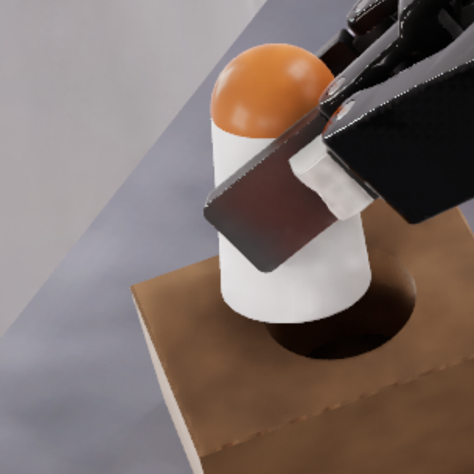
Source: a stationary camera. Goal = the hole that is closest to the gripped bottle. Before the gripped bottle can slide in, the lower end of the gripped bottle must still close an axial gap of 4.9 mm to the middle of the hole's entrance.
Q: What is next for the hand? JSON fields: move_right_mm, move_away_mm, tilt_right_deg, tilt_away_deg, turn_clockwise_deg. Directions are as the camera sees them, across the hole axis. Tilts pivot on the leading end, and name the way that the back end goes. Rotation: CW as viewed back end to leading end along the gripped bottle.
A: {"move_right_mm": 8.7, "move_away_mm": -3.5, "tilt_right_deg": -6, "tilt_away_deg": -15, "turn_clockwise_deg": 0}
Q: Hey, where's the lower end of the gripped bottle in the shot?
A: [296, 284]
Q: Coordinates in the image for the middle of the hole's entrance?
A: [339, 301]
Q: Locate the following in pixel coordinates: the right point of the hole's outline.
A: [414, 283]
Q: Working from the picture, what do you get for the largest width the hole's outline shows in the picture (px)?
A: 156 px
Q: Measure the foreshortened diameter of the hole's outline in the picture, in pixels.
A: 111 px
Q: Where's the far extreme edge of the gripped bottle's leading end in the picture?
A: [286, 248]
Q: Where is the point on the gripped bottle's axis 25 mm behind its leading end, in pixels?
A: [285, 190]
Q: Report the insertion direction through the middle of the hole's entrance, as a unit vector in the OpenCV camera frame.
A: [0.16, 0.69, 0.71]
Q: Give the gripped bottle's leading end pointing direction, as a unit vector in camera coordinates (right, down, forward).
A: [0.09, 0.86, 0.51]
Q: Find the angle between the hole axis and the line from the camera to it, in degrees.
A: 44.1 degrees
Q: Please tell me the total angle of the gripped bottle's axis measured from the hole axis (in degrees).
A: 15.6 degrees
